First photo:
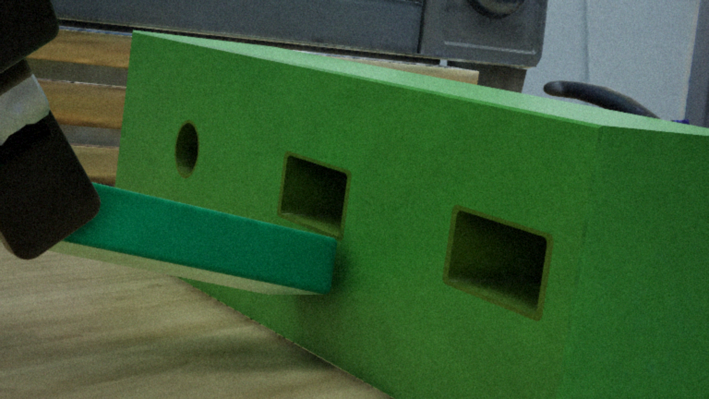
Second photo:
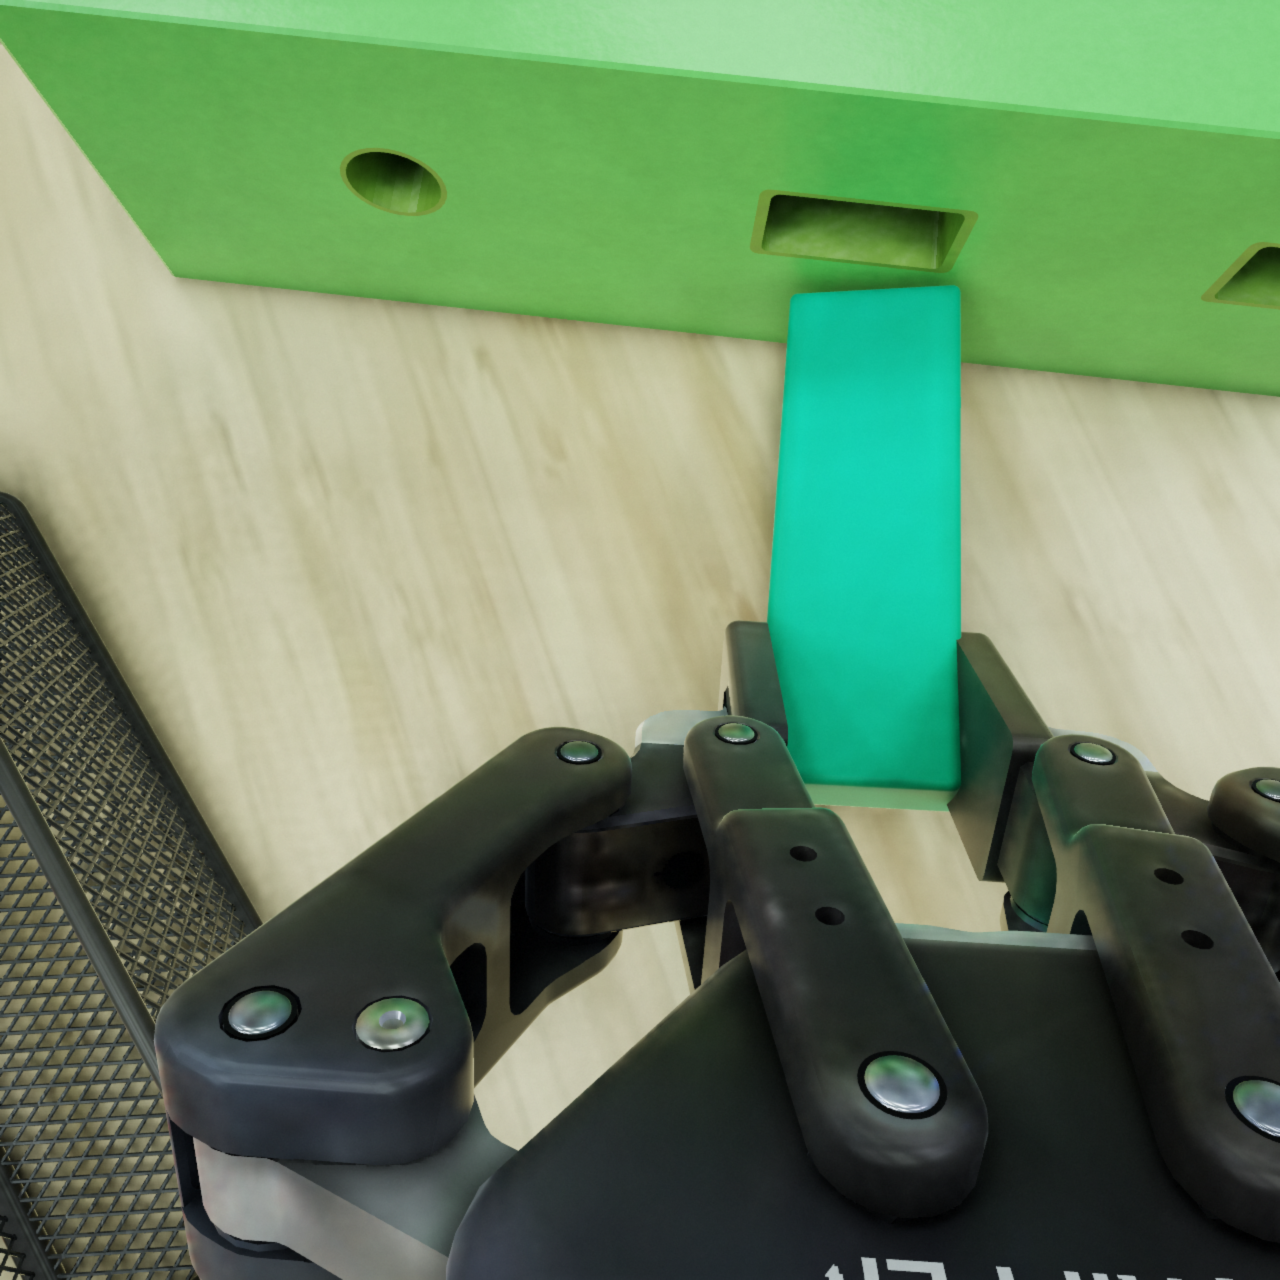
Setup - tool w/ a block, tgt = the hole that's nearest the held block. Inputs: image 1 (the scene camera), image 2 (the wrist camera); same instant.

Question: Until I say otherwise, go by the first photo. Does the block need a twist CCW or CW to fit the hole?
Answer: It needs a 13.8° twist CW.
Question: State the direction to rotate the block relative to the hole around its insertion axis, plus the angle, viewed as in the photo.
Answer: clockwise, 13.8°
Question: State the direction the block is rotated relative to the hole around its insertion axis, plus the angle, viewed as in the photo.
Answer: counterclockwise, 13.8°
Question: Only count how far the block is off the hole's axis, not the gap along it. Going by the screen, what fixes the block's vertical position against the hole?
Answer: Bring it higher
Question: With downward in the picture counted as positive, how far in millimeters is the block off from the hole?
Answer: +18.7 mm
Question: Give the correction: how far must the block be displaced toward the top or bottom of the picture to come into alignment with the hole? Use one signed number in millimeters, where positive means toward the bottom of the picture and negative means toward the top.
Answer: -18.7 mm
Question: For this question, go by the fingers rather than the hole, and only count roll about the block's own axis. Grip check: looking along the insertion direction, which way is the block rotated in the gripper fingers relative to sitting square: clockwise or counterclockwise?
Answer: Counterclockwise
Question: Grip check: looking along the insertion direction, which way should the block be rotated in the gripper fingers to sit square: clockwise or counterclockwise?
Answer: Clockwise
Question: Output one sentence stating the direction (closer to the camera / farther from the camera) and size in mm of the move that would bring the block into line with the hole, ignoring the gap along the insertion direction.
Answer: Move it 3.4 mm farther from the camera.
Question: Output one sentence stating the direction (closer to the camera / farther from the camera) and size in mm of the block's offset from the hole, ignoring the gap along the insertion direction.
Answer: The block is 3.4 mm closer to the camera.
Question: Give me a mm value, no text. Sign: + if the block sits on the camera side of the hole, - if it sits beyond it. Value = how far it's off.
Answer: 3.4
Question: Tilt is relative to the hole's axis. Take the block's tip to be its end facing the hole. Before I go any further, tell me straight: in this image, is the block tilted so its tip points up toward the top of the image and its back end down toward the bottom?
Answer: No
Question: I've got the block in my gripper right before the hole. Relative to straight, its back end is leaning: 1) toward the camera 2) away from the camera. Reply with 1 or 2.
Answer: 1
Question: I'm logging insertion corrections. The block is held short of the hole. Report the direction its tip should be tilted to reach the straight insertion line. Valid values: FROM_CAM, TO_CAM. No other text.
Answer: TO_CAM
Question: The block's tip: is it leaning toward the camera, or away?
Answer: away
